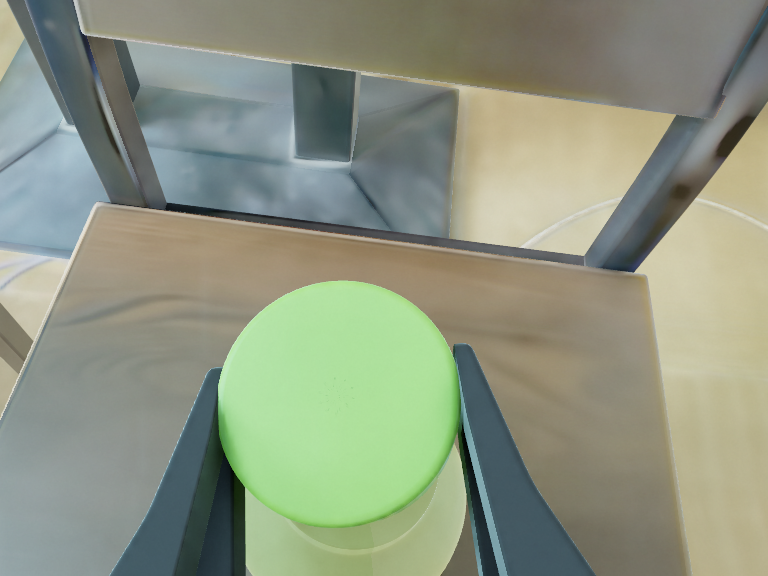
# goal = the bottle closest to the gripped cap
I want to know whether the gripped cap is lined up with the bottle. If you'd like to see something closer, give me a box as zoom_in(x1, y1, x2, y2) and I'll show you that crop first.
zoom_in(110, 116, 570, 576)
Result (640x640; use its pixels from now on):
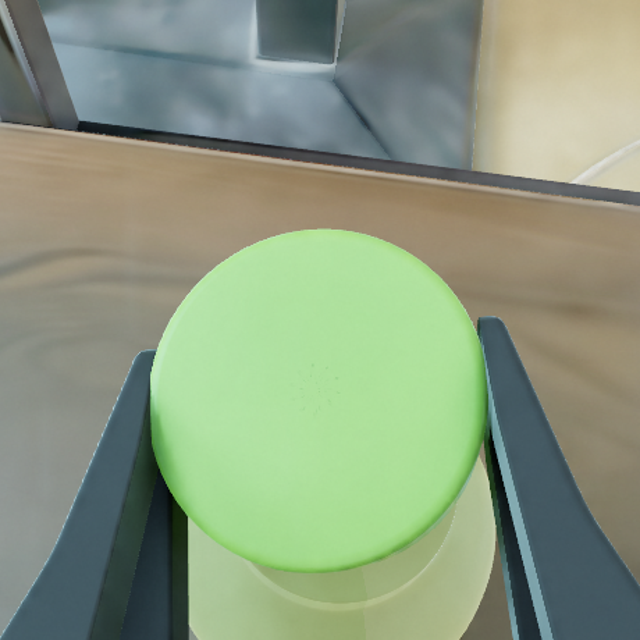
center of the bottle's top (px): (341, 475)
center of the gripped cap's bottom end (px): (334, 411)
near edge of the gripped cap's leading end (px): (312, 568)
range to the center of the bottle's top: 16.1 cm
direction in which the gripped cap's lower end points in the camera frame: [0.07, 0.32, 0.94]
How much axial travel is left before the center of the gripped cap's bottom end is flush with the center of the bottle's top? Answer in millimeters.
Unclear from nearly end-on: about 5 to 22 mm. A look from the side would help.
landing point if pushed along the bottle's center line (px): (330, 437)
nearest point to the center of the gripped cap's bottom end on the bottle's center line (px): (346, 451)
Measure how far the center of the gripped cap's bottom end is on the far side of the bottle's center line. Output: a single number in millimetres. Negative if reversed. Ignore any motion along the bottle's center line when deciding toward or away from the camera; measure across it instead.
6.2
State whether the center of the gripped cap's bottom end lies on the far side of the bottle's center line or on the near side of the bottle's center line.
far side
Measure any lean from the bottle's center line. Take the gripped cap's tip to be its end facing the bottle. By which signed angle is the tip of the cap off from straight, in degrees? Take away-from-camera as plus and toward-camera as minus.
+11°
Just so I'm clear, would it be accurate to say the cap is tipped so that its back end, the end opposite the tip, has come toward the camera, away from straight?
Yes
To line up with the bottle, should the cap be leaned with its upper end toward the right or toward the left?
Its upper end should be leaned toward the right.
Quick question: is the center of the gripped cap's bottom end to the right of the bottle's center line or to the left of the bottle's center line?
left
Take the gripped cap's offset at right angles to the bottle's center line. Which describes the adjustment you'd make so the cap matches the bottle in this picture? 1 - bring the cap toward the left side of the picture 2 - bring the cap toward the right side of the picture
2
